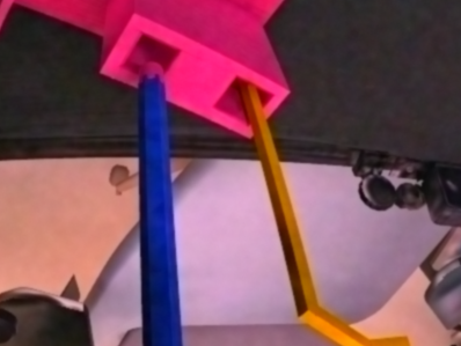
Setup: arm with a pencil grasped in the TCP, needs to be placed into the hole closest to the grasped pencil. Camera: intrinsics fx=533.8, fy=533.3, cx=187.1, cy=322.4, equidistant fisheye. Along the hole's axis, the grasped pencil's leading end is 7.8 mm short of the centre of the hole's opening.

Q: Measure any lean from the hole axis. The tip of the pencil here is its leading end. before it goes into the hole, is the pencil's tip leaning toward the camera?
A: yes
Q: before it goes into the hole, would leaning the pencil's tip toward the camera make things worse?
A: yes
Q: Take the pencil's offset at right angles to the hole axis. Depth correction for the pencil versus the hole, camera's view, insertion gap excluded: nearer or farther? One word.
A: nearer
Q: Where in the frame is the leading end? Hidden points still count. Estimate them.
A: (151, 70)
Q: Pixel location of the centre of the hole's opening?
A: (150, 58)
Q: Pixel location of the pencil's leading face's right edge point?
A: (163, 69)
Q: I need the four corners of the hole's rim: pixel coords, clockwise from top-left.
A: (140, 32), (180, 50), (158, 83), (119, 66)
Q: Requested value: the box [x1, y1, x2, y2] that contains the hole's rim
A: [119, 32, 180, 83]
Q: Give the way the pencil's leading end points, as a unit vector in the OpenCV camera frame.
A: [-0.07, -0.88, 0.48]
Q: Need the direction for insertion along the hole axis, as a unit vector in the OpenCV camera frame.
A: [-0.07, -0.84, 0.54]
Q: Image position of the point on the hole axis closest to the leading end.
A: (150, 66)
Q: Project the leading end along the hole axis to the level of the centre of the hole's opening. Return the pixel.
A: (150, 61)
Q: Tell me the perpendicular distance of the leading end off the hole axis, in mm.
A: 1.9 mm
